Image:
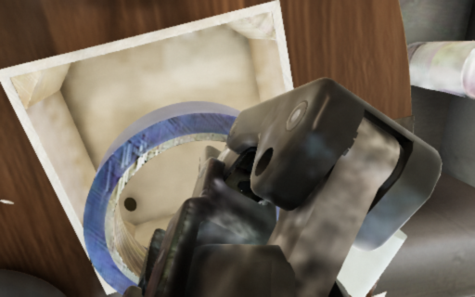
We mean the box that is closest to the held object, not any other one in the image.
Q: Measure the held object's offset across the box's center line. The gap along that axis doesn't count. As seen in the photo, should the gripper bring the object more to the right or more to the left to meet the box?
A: It should bring it more to the left.

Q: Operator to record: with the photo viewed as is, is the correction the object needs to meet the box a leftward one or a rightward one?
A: Leftward

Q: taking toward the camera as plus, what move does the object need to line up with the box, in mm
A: +15.2 mm

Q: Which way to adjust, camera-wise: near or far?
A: Near.

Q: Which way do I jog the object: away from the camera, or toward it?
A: toward
